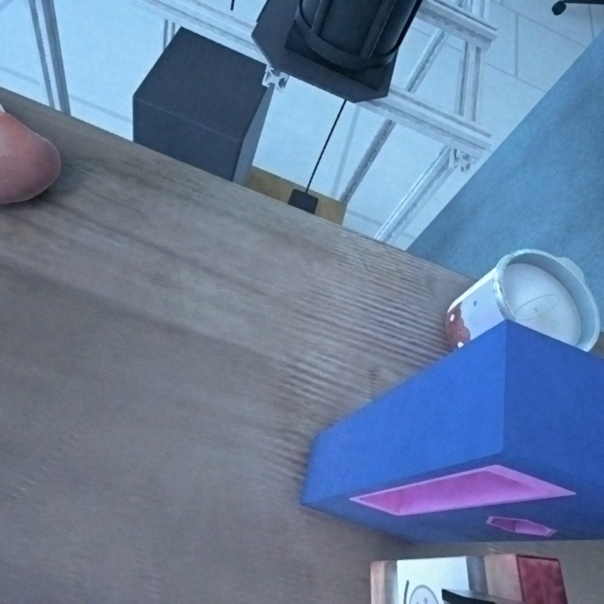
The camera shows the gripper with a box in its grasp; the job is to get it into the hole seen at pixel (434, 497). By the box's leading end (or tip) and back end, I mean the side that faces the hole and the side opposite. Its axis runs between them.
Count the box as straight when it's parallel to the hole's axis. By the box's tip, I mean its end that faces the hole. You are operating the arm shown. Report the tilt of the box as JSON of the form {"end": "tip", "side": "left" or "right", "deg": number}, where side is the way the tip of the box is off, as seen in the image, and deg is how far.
{"end": "tip", "side": "left", "deg": 11}

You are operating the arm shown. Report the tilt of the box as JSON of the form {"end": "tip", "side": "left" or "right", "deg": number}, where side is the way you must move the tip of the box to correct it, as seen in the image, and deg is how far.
{"end": "tip", "side": "right", "deg": 11}

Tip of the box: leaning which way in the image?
Left

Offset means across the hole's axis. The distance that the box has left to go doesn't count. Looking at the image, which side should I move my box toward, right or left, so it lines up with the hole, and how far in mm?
Left, 5.6 mm

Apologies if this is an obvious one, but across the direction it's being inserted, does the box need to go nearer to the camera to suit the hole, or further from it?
nearer

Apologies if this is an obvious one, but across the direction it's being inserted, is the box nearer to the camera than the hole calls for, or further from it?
further

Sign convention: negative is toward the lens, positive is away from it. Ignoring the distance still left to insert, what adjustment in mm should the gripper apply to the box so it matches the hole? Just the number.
-15.8

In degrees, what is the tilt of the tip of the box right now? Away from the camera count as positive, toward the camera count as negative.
-3°

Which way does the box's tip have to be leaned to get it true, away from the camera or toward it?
Away
